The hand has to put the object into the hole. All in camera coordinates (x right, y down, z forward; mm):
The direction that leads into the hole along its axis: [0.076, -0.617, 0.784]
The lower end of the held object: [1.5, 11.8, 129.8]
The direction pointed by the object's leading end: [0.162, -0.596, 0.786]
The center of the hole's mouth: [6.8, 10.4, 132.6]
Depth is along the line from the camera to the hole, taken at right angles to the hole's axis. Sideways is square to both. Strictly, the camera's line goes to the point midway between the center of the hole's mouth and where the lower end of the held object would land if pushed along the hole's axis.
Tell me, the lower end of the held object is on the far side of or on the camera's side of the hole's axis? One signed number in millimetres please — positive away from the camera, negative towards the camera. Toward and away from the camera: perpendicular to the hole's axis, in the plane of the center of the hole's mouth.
-0.4
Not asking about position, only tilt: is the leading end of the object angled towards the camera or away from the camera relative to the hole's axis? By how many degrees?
away, 0.9°
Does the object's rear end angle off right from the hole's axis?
no
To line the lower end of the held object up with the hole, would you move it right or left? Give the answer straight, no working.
right
